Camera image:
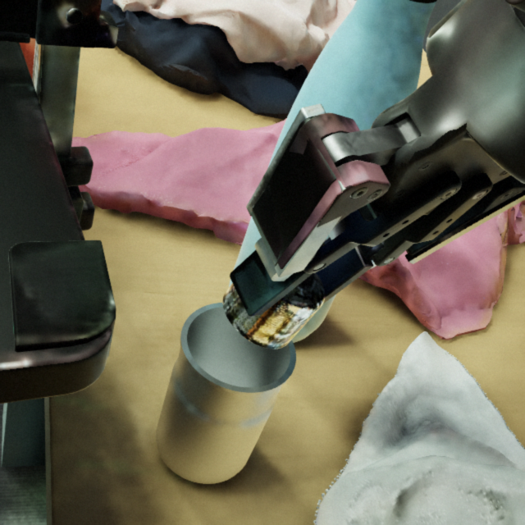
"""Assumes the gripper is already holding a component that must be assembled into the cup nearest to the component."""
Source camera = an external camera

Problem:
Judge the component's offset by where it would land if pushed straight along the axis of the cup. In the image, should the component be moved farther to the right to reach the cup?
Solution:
No
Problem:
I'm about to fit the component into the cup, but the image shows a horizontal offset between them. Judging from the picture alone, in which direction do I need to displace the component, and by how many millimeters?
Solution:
Left, 3.1 mm.
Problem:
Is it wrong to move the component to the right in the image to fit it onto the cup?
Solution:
Yes
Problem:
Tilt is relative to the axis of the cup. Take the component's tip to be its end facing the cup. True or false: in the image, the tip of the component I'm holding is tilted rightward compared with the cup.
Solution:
False
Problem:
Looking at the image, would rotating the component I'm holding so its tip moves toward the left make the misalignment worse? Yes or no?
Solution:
Yes
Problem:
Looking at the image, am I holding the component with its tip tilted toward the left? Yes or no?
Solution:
Yes
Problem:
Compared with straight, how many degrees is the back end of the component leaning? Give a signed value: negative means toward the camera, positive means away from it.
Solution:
+6°
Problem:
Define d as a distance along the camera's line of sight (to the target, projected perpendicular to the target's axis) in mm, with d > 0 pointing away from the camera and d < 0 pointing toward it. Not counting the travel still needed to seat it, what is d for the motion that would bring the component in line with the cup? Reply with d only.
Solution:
1.2
